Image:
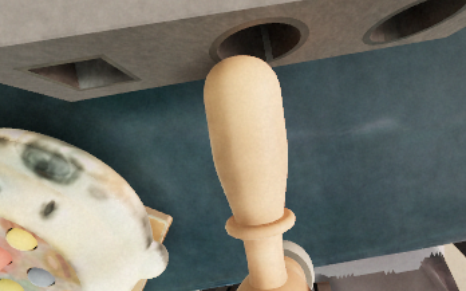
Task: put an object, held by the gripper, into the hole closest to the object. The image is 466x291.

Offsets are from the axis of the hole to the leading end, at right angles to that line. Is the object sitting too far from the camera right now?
Yes

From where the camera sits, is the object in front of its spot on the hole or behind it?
behind

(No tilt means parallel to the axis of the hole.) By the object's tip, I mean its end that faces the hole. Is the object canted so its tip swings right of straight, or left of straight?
Right

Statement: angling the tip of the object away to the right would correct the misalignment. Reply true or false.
false

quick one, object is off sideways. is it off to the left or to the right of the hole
to the left
